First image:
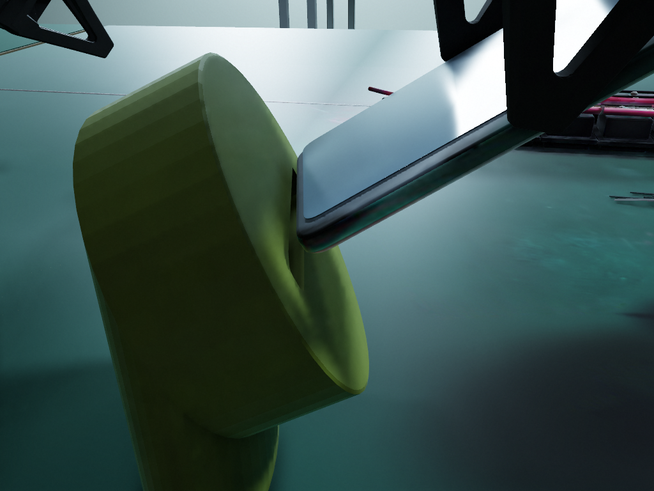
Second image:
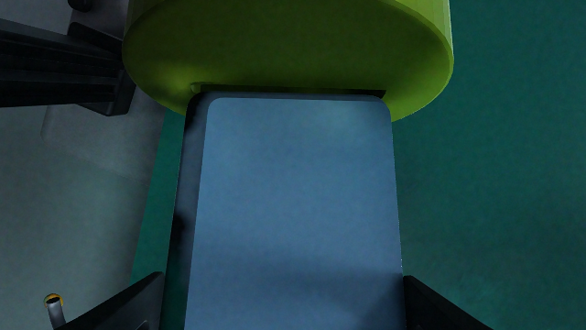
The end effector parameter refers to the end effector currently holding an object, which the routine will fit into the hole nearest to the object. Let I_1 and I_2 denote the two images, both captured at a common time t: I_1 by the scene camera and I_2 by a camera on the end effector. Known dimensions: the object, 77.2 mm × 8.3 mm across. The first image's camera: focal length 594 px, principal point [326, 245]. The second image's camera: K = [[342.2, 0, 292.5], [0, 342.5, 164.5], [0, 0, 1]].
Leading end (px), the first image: [299, 199]
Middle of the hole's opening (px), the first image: [297, 220]
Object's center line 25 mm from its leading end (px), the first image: [363, 163]
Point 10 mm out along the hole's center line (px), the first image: [323, 209]
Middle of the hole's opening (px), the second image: [288, 92]
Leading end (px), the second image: [288, 95]
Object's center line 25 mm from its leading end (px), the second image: [286, 155]
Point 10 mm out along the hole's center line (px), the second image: [287, 115]
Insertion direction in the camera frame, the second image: [0.03, -0.98, 0.22]
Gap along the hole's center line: 4 mm
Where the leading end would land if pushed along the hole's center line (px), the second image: [288, 85]
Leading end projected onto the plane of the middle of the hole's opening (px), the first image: [288, 205]
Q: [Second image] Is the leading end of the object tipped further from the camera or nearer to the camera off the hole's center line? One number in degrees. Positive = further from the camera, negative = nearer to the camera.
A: +5.3
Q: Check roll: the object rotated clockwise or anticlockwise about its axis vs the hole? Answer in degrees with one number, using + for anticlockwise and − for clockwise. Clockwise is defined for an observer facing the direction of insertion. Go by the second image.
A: +0.3
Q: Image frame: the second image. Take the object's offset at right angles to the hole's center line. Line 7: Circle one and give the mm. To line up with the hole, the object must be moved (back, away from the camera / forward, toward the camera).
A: Back, away from the camera, 7 mm
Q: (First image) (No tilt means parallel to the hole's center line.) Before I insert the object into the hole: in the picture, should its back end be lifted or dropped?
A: Dropped
